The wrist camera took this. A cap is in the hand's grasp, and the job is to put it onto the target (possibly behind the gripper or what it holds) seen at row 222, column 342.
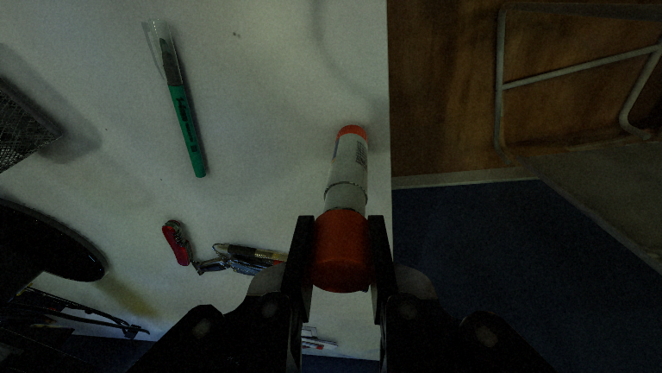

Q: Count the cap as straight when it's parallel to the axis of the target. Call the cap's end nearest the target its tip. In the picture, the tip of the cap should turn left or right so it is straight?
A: right

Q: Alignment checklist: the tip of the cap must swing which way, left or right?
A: right

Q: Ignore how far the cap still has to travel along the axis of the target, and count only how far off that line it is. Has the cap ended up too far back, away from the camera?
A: No

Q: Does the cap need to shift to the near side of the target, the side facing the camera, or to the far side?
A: far
